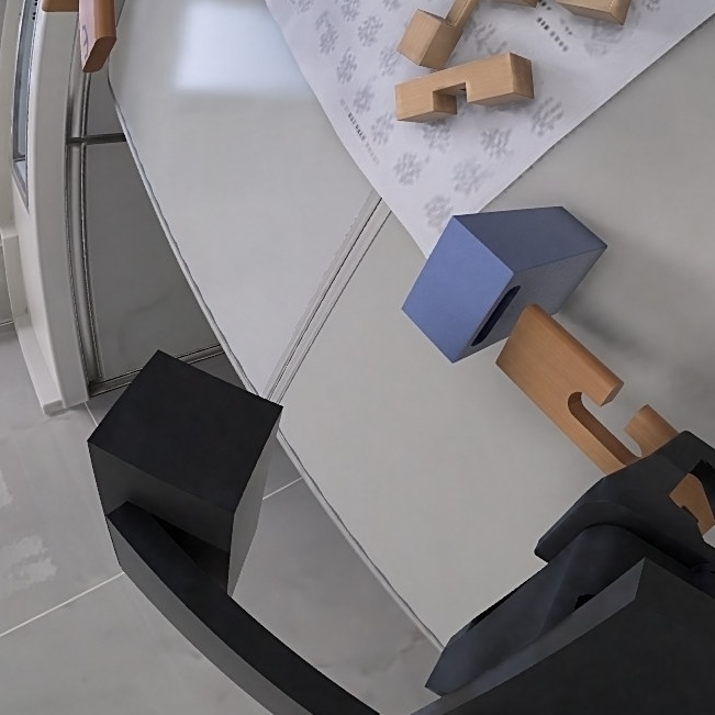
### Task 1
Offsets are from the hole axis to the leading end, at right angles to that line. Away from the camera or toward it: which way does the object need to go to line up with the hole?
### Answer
toward

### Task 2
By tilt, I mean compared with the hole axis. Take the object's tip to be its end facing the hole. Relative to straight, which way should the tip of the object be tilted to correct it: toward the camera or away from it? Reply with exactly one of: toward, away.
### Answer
toward

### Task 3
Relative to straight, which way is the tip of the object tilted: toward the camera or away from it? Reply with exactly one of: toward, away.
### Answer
away
